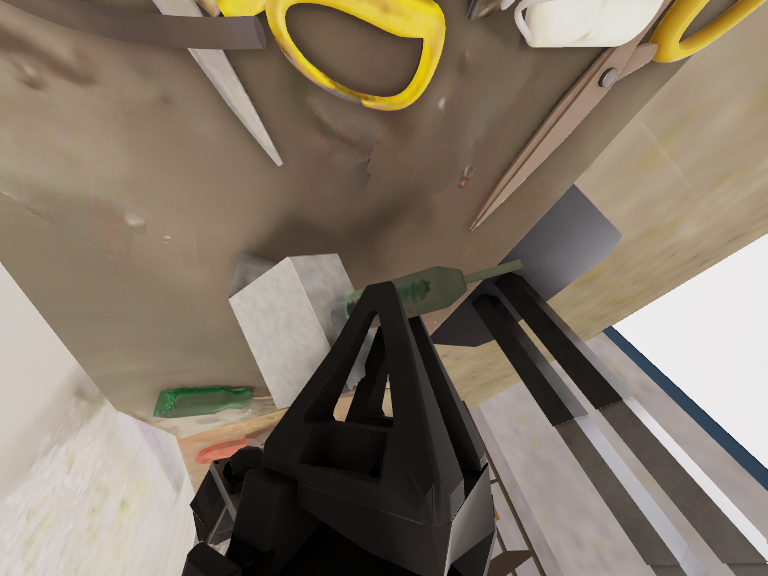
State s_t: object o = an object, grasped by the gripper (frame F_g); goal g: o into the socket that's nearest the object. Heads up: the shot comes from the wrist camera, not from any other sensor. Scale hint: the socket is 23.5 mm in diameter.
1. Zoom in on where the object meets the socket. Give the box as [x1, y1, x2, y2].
[280, 180, 500, 400]
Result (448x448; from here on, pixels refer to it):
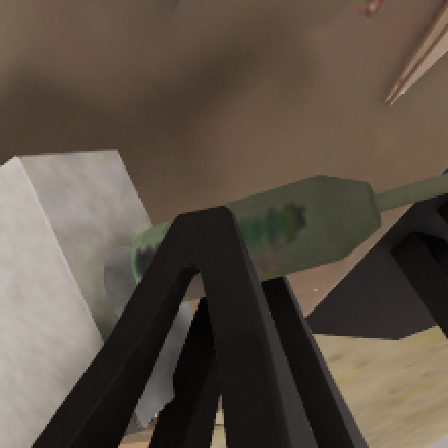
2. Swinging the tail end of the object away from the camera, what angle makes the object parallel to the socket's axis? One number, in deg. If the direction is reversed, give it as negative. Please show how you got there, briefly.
Leading end at (153, 268)
50 mm back along its center line: (332, 216)
If it were straight, that would be at (320, 192)
The difference has a component of 3.0 px away from the camera
At about 1.12 px/mm, that's 3.0 / 1.12 = 2.7 mm
Its tail end leans asin(2.7 / 50) = 3° that way, so its leading end points toward the camera
Answer: -3
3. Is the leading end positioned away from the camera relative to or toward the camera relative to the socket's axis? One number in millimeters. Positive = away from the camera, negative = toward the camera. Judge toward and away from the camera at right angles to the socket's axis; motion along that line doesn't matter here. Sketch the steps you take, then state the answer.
Leading end at (153, 268), socket at (136, 287)
Gap along the axis ≈ 5.3 mm
Pushed straight in, it lands at (138, 274)
Its miss has a component of 7.4 px away from the camera
Scale that way ≈ 2.32 px/mm
Offset = 7.4 / 2.32 = 3.2 mm
Answer: 3.2
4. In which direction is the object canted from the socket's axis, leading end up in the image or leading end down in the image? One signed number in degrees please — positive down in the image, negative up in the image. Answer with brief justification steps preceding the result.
Leading end at (153, 268)
50 mm back along its center line: (332, 216)
If it were straight, that would be at (320, 192)
The difference has a component of 26.6 px down in the image
At about 4.46 px/mm, that's 26.6 / 4.46 = 6.0 mm
Its tail end leans asin(6.0 / 50) = 7° that way, so its leading end points up in the image
Answer: -7
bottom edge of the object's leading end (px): (164, 304)
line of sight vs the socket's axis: 51 degrees
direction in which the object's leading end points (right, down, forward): [-0.87, 0.28, 0.41]
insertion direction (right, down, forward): [-0.80, 0.38, 0.46]
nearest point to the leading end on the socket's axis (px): (151, 281)
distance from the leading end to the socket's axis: 4.4 mm
